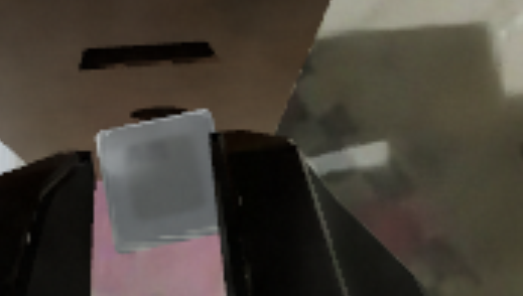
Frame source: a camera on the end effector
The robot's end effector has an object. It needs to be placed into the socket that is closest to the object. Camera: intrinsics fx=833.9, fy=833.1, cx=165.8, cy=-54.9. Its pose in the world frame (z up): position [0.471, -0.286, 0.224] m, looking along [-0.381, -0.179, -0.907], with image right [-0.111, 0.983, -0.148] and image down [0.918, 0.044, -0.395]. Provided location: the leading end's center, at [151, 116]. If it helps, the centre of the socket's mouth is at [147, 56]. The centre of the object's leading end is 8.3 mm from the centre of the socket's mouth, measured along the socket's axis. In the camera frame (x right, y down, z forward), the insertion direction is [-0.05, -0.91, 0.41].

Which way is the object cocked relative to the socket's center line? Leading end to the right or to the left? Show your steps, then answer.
Leading end at [151, 116]
10 mm back along its center line: [166, 193]
If it were straight, that would be at [155, 194]
The difference has a component of 11.5 px to the right
At about 7.72 px/mm, that's 11.5 / 7.72 = 1.5 mm
Its tail end leans asin(1.5 / 10) = 9° that way, so its leading end points to the left
=> left
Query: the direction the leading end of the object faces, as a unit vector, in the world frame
[-0.95, -0.30, 0.08]
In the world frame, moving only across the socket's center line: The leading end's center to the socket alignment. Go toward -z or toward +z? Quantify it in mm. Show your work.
Move to the right ≈ -0.1 mm, along [-0.16, 0.97, -0.15]
Move further from the camera ≈ -0.6 mm, along [0.03, -0.15, -0.99]
z: -0.1 × -0.15 + -0.6 × -0.99 = 0.6 mm
=> +z, 0.6 mm
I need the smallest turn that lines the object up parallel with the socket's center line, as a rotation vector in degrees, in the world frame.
[1, -5, -8]
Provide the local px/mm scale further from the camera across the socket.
2.1
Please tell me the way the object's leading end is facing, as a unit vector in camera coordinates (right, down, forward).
[-0.20, -0.92, 0.34]
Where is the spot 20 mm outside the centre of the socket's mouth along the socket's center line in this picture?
[154, 207]
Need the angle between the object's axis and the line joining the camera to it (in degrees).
81 degrees
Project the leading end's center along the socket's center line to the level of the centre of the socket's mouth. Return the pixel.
[148, 57]
